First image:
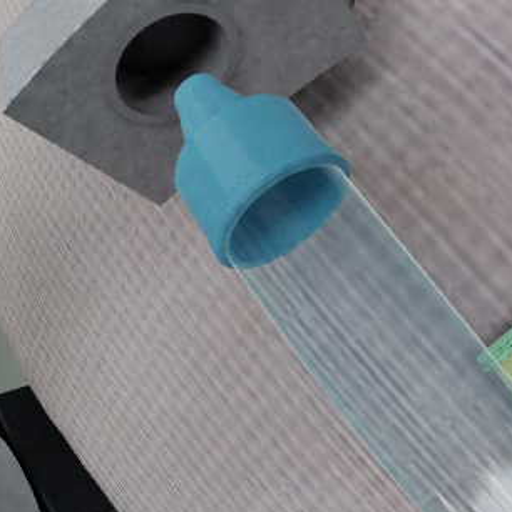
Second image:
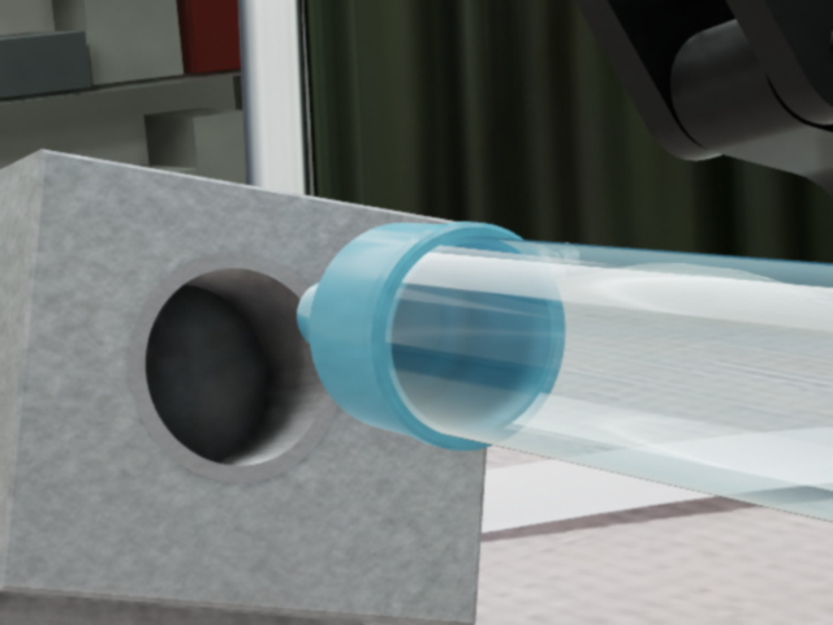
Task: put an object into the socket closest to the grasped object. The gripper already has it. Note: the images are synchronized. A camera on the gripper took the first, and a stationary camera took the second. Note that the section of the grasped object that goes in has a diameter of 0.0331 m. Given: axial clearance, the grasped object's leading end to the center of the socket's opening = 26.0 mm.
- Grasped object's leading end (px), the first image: (193, 89)
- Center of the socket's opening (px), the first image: (173, 66)
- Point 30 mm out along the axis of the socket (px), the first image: (201, 122)
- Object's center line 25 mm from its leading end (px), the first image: (236, 149)
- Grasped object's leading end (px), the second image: (324, 314)
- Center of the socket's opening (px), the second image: (238, 366)
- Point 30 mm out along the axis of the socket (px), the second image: (310, 352)
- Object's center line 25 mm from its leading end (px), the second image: (397, 325)
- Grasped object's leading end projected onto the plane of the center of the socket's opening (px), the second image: (261, 329)
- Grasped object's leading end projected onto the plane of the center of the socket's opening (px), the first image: (170, 43)

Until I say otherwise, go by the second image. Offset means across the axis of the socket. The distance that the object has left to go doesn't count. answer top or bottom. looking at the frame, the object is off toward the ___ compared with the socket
top

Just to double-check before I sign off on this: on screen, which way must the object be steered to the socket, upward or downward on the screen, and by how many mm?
Downward, 5.7 mm

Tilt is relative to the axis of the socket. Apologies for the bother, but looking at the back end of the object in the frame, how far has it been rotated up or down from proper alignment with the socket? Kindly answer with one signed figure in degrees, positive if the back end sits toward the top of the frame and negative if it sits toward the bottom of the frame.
-10°

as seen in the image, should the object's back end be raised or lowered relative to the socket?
it should be raised.

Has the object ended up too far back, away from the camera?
Yes

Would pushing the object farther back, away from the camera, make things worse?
Yes
